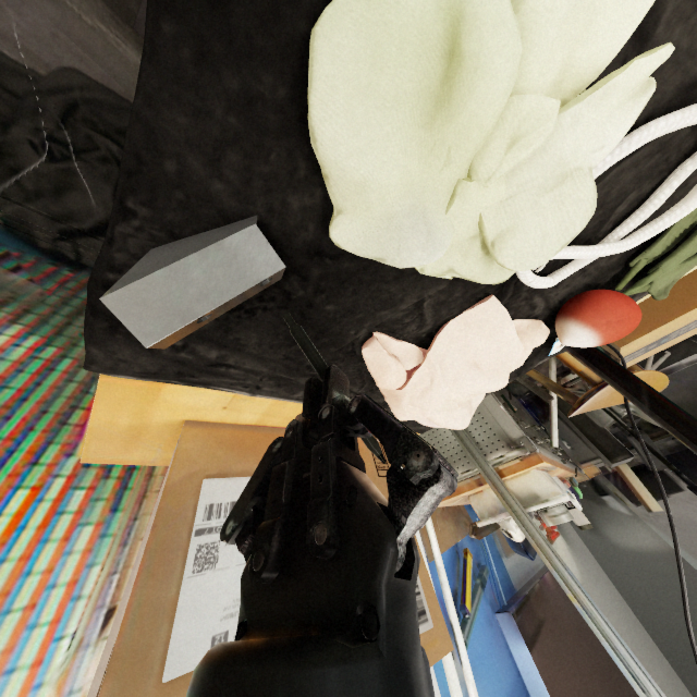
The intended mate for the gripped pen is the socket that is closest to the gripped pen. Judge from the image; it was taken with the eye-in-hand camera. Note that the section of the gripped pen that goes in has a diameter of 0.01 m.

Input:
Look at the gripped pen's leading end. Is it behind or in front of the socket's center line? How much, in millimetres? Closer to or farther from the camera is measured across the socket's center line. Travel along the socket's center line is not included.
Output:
Hard to tell from this view: probably between 10.0 mm in front and 5.0 mm behind. A closer look or another angle would help.

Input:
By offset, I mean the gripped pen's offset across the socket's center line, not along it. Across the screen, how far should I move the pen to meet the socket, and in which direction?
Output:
3.2 mm to the right

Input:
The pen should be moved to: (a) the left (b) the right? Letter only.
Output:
b

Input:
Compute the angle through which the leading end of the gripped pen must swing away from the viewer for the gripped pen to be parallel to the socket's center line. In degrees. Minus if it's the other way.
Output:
-8

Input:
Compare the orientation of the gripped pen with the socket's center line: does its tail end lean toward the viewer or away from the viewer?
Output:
Toward
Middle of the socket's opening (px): (266, 282)
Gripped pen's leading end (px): (285, 315)
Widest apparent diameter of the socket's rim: 15 px
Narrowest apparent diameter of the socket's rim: 3 px
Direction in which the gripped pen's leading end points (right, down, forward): [-0.55, -0.83, -0.07]
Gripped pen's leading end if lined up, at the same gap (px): (289, 312)
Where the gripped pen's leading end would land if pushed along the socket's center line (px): (263, 285)
